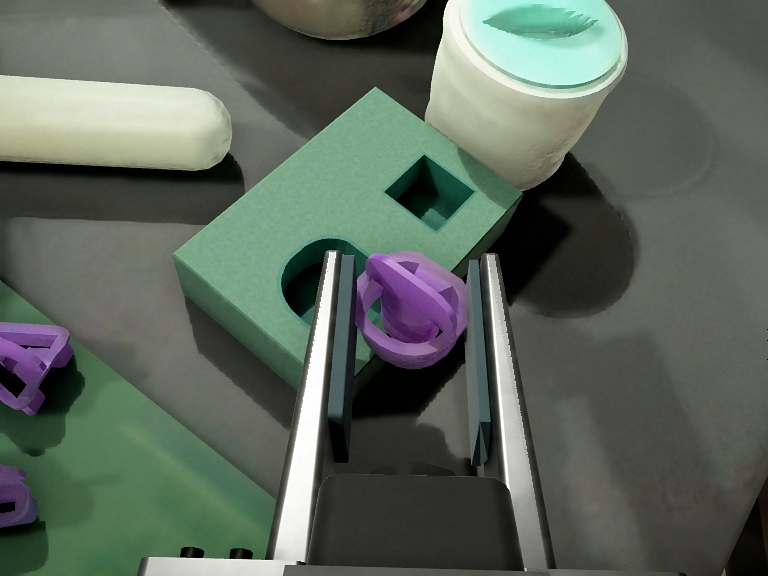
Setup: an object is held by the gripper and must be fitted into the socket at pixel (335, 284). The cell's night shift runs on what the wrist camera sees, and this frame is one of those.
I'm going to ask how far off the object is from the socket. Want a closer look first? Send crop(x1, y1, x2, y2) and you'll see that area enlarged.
crop(280, 176, 680, 576)
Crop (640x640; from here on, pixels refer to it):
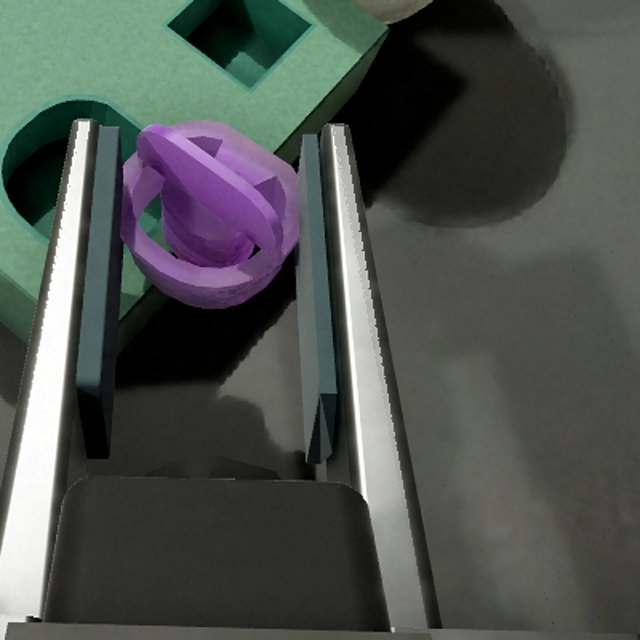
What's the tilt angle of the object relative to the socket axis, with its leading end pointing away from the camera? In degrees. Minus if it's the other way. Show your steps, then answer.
If it were straight, the object would be seen about 26° from end-on
It's seen about 28° from end-on
Its back end leans 28 - 26 = 2° further from the camera, so its leading end points nearer to the camera
Answer: -2
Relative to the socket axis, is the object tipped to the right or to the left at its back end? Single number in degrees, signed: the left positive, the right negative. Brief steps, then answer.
Leading end at [207, 235]
20 mm back along its center line: [210, 170]
If it were straight, that would be at [230, 179]
The difference has a component of 22.1 px to the left
At about 6.89 px/mm, that's 22.1 / 6.89 = 3.2 mm
Its back end leans asin(3.2 / 20) = 9° that way, so its leading end points to the right
Answer: 9
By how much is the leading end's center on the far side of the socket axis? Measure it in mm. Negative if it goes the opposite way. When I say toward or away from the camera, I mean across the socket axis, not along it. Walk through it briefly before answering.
Leading end at [207, 235], socket at [89, 173]
Gap along the axis ≈ 11.8 mm
Pushed straight in, it lands at [196, 264]
Its miss has a component of 59.6 px nearer to the camera
Scale that way ≈ 5.21 px/mm
Offset = 59.6 / 5.21 = 11.4 mm
Answer: -11.4
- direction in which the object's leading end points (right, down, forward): [0.02, 0.52, 0.86]
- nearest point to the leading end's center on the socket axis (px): [94, 141]
